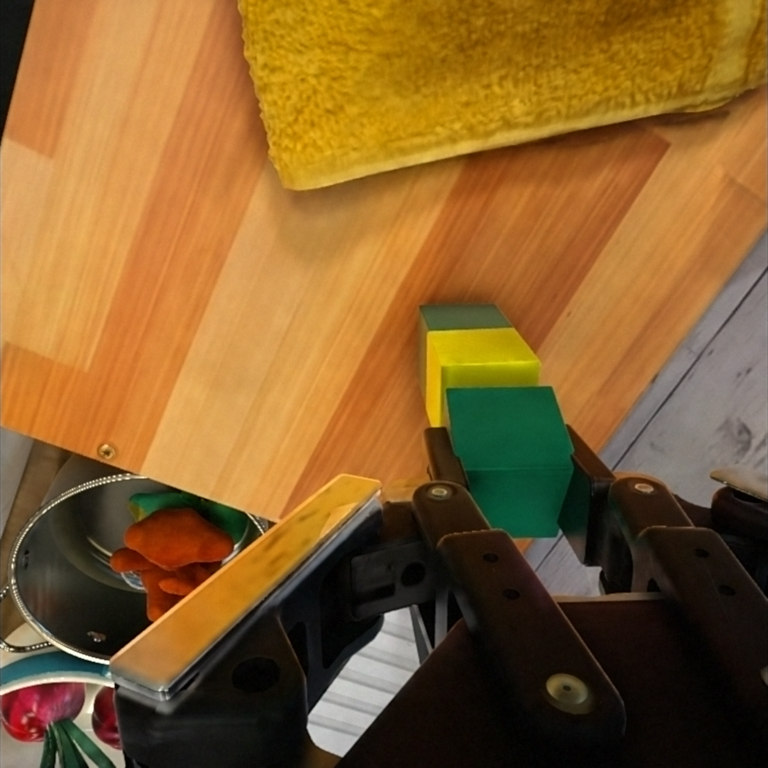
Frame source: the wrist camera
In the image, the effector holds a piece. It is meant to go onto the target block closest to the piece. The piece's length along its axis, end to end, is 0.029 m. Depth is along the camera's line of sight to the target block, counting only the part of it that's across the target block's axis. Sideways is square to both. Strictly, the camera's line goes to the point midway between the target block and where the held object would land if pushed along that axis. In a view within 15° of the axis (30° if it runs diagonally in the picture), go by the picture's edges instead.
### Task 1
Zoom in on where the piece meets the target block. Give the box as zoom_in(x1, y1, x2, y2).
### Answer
zoom_in(350, 330, 600, 580)
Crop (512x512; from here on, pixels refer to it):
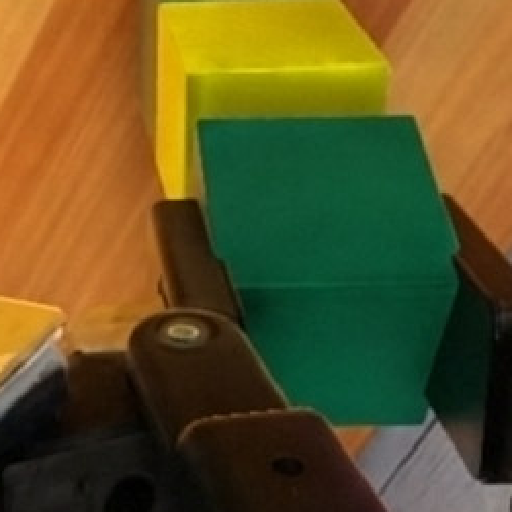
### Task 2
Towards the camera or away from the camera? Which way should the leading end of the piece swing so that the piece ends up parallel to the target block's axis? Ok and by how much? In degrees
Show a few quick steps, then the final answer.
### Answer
If it were straight, the piece would be seen about 32° from end-on
It's seen about 47° from end-on
Its back end leans 47 - 32 = 15° away from the camera, so its leading end points towards the camera
So: Away, 15°
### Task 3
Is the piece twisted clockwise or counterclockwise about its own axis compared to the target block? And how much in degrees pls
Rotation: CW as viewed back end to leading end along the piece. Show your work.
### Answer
Across its leading end, its midline runs from (188, 193) to (396, 189)
Matched to the target block, that would run from (188, 192) to (396, 189)
So it's rolled about 0°
So: 0°
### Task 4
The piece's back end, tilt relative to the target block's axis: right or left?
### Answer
Left
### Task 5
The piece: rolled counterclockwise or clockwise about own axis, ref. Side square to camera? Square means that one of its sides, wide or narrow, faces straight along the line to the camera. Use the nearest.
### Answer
Clockwise
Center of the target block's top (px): (284, 161)
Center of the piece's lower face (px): (292, 191)
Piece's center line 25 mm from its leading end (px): (323, 334)
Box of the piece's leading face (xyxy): [182, 111, 415, 261]
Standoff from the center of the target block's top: 7.5 mm
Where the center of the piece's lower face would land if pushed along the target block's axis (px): (280, 166)
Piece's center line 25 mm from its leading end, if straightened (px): (341, 289)
